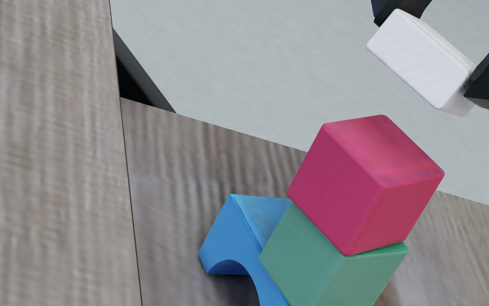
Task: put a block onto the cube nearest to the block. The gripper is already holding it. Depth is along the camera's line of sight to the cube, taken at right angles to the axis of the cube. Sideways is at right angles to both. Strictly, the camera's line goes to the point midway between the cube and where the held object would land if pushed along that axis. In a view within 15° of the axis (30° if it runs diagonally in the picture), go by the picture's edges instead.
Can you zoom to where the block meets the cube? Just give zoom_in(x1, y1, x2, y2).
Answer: zoom_in(219, 0, 489, 270)
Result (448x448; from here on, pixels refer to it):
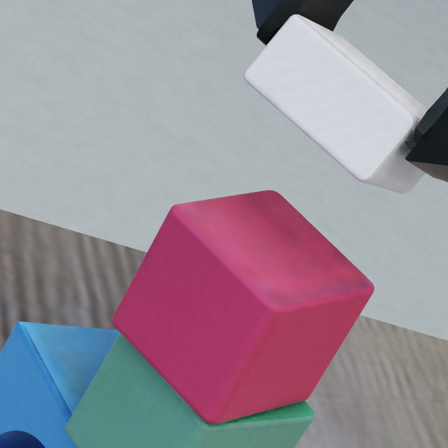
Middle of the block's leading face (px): (323, 138)
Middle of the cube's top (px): (277, 244)
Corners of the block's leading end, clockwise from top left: (238, 76), (286, 95), (404, 198), (363, 186)
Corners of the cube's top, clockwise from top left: (171, 200), (277, 184), (381, 287), (277, 309)
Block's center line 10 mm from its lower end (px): (359, 96)
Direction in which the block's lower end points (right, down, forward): [-0.61, 0.76, 0.23]
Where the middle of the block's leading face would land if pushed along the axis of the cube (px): (278, 214)
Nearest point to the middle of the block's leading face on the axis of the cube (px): (323, 167)
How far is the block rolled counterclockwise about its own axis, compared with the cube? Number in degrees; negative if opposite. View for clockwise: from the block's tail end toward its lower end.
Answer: 10
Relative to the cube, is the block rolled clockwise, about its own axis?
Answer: No
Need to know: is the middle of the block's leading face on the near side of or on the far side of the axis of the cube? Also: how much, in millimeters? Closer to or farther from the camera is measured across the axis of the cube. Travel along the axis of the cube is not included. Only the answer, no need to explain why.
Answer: 10.3 mm to the far side
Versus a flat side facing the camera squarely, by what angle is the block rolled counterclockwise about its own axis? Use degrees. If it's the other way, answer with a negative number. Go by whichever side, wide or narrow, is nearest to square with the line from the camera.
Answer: -16
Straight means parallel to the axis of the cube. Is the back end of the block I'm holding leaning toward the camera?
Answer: No.
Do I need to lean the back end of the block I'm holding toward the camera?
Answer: Yes.
